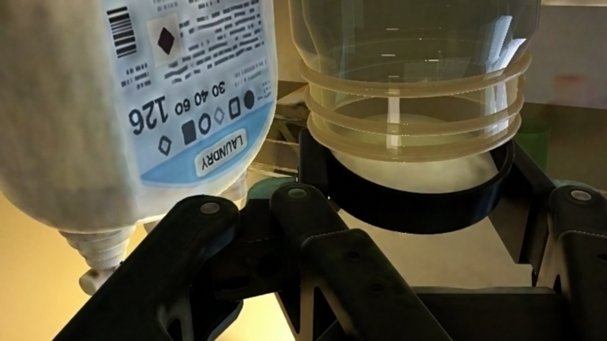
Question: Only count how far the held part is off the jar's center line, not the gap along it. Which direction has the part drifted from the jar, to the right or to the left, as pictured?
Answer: It has drifted to the right.

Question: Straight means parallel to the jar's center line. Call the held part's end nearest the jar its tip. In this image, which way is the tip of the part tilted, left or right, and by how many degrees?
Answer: Right, 9 degrees

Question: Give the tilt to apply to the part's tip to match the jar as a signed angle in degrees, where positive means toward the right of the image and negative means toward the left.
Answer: -9°

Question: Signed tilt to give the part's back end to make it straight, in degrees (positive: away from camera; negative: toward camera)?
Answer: -13°

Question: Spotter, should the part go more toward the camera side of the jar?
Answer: Yes

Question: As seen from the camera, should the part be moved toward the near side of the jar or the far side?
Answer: near

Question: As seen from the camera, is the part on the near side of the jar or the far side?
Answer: far
